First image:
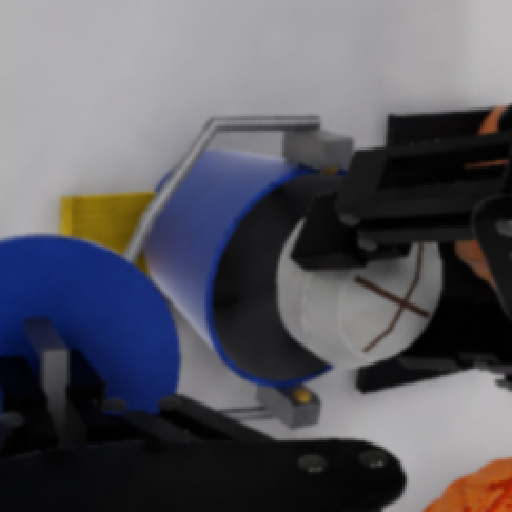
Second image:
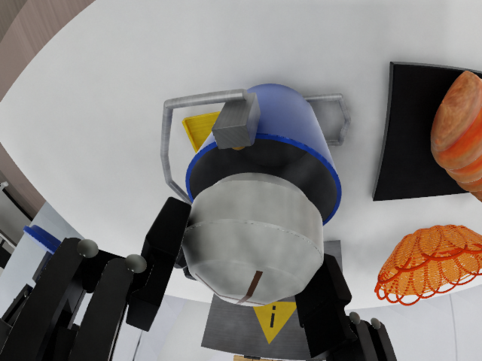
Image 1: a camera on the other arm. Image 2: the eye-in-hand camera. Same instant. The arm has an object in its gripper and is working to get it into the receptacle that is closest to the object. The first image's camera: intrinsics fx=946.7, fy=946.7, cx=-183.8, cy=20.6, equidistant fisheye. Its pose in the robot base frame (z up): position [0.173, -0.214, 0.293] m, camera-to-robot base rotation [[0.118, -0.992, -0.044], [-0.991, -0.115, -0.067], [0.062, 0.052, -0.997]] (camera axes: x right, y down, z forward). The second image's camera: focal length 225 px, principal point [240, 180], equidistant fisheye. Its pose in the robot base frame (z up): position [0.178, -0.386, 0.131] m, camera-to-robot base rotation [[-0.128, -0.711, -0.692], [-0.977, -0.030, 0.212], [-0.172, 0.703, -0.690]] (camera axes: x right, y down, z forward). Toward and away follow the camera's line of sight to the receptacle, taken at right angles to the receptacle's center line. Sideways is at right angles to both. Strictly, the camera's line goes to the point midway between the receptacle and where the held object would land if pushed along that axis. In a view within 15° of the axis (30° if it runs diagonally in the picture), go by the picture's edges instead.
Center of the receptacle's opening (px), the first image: [306, 280]
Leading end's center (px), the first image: [331, 263]
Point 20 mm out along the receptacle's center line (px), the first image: [344, 301]
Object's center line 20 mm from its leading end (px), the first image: [372, 286]
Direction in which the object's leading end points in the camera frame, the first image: [-0.06, -0.07, 1.00]
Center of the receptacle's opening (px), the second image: [261, 201]
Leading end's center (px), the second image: [258, 207]
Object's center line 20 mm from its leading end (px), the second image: [250, 258]
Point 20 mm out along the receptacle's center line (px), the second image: [254, 243]
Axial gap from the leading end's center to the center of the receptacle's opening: 9.6 mm
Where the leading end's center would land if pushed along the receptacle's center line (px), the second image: [261, 188]
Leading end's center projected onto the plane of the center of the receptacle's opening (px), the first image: [313, 253]
